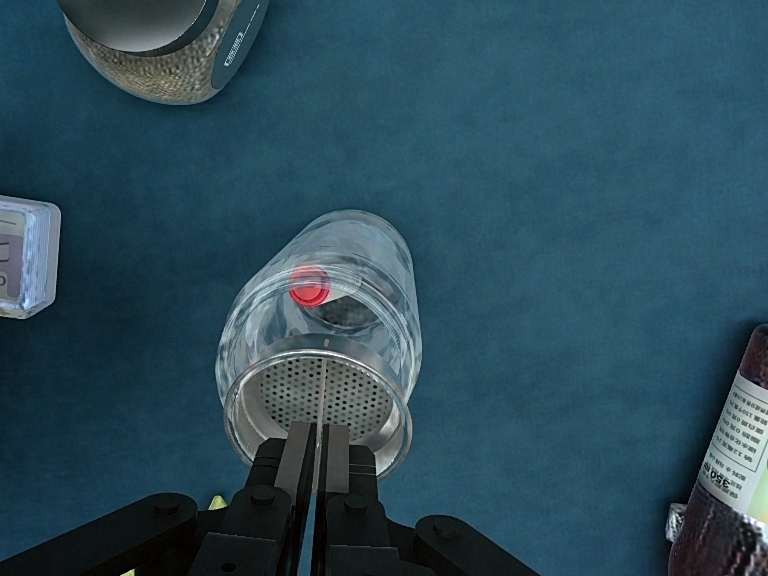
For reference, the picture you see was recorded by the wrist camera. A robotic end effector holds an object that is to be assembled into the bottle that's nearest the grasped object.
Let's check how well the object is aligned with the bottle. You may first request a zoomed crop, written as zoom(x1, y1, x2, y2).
zoom(140, 210, 480, 550)
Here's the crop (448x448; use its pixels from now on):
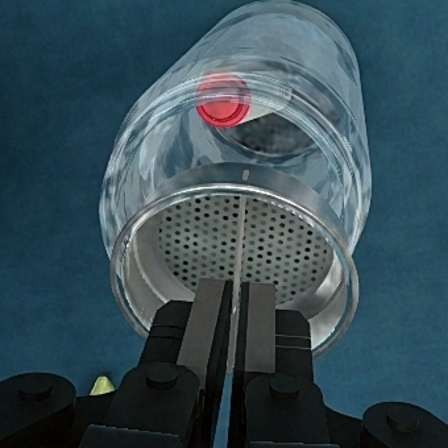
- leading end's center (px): (242, 244)
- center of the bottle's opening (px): (228, 217)
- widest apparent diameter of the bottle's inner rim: 235 px
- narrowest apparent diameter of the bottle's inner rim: 222 px
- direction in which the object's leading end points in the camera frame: [0.07, -0.52, 0.85]
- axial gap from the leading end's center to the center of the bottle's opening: 13.7 mm
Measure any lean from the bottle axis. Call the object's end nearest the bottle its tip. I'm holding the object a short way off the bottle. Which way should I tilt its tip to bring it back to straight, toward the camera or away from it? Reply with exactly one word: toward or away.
away
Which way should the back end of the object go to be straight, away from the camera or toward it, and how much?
Toward the camera, 20 degrees.
